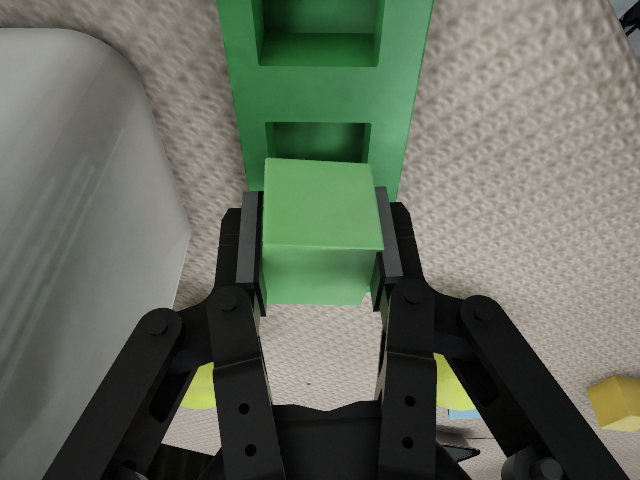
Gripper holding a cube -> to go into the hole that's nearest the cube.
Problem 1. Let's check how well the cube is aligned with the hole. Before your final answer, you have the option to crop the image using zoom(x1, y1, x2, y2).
zoom(180, 80, 450, 350)
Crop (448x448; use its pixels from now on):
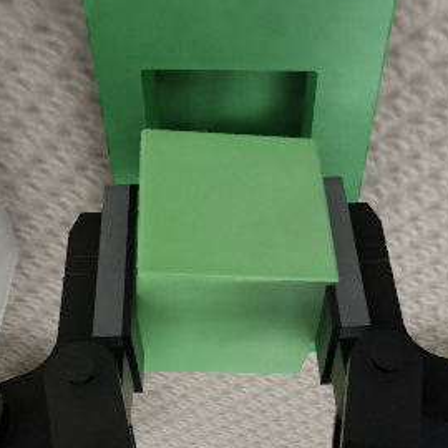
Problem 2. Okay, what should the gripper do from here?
Swing the cube's rear end 3.8 deg left and 3.4 deg closer to the camera, pivoting on its leading end. Roll it 7.3 deg counterclockwise, as seen from its rear end. Shift the cube 1.7 mm right and 2.6 mm closer to the camera. Then slide it straight in.
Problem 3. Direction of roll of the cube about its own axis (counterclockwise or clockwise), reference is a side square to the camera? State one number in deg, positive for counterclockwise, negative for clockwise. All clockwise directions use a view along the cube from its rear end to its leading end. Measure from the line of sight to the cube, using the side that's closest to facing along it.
-8.8
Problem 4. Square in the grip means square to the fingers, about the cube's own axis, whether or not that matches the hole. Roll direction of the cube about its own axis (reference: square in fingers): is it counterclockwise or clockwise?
Clockwise
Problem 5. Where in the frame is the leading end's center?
(220, 190)
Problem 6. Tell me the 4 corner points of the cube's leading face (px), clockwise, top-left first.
(141, 126), (317, 137), (284, 243), (136, 237)
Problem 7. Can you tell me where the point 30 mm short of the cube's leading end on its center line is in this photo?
(226, 304)
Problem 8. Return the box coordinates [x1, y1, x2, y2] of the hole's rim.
[140, 69, 318, 195]
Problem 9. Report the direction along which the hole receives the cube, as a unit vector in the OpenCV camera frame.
[0.01, -0.78, 0.63]
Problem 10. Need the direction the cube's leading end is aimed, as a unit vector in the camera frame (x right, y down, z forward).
[-0.05, -0.81, 0.58]
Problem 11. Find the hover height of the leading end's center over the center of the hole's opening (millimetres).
14.7 mm
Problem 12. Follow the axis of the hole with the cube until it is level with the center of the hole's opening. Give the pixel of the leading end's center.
(221, 145)
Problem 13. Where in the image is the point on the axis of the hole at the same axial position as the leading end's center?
(228, 182)
